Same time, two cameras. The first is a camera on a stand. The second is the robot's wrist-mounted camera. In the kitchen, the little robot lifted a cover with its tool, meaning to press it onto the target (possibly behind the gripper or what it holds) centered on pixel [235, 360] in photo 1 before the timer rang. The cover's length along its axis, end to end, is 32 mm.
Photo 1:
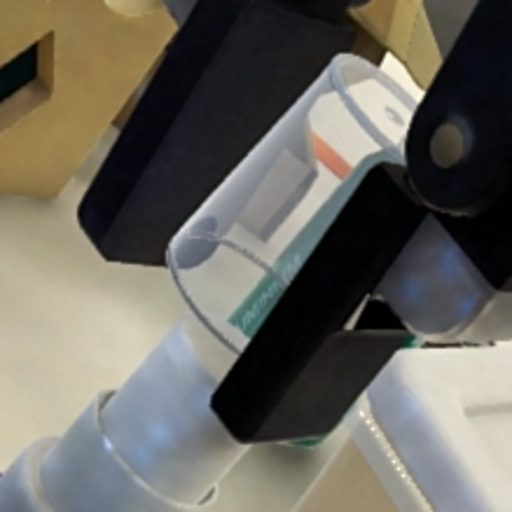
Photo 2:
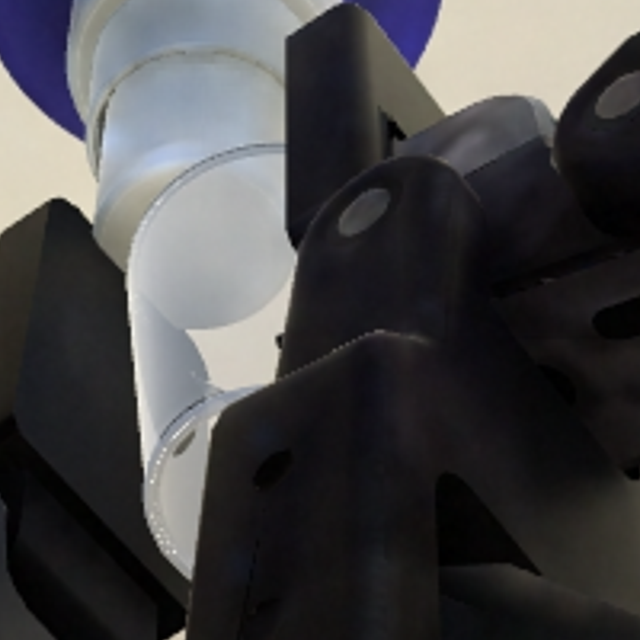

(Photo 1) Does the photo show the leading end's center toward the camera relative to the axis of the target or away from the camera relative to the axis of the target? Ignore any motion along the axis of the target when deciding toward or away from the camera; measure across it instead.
away
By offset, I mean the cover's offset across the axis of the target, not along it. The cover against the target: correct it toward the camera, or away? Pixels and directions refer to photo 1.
toward the camera
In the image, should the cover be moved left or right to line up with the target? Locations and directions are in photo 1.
Right
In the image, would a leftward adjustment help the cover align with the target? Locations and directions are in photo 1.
No
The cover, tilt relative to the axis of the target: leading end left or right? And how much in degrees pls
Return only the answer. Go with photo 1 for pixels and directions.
3.5° right
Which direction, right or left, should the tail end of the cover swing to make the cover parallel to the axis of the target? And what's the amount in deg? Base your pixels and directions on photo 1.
3.5° right
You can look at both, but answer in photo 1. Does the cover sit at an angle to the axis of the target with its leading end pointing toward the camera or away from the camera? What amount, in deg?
3.1° away
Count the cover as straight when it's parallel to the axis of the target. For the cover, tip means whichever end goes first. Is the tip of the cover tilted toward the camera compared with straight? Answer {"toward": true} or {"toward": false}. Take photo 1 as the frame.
{"toward": false}
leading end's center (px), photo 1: x=249, y=309
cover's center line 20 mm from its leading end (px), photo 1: x=338, y=190
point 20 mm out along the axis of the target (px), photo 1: x=334, y=248
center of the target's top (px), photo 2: x=194, y=250
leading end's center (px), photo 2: x=280, y=277
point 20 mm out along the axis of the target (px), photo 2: x=186, y=395
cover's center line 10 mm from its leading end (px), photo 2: x=279, y=340
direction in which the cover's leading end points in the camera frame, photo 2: [0.03, -0.41, 0.91]
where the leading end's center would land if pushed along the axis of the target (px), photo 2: x=280, y=254
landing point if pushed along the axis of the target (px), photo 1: x=233, y=328
